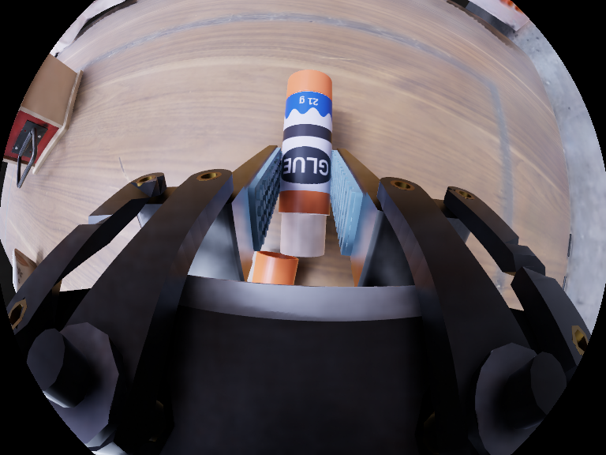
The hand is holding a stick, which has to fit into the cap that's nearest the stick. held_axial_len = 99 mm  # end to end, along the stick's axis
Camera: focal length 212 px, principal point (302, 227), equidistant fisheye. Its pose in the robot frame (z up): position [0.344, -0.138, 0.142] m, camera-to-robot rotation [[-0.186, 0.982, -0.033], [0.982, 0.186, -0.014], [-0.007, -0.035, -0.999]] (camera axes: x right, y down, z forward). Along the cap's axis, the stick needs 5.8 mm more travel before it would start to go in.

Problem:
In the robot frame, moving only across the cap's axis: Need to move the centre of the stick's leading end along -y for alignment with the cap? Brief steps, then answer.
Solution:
Move right ≈ -13.2 mm, along [0.00, 1.00, -0.06]
Move farther from the camera ≈ 19.4 mm, along [0.00, -0.06, -1.00]
y: -13.2 × 1.0 + 19.4 × -0.06 = -14.4 mm
Answer: yes

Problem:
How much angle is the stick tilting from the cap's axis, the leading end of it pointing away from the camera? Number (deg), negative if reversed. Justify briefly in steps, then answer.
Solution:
If it were straight, the stick would be seen about 85° from end-on
It's seen about 81° from end-on
Its back end leans 85 - 81 = 4° closer to the camera, so its leading end points farther from the camera
Answer: 4

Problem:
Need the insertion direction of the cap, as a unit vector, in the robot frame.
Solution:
[1.00, 0.00, 0.00]

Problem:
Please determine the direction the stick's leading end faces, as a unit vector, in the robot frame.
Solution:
[0.99, 0.14, -0.08]

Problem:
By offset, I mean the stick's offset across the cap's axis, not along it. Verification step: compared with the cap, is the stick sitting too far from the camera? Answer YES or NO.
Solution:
NO

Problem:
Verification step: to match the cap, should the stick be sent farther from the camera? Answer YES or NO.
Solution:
YES

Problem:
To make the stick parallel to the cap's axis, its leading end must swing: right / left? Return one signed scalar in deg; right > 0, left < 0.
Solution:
-8

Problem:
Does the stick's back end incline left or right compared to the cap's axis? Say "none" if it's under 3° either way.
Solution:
left
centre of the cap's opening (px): (277, 255)
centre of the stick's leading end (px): (302, 252)
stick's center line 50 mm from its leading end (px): (306, 157)
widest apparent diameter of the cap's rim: 38 px
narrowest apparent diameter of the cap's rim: 4 px
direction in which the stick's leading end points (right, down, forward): [-0.05, 1.00, 0.05]
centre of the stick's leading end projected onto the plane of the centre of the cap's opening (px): (300, 263)
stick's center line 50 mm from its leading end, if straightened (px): (319, 161)
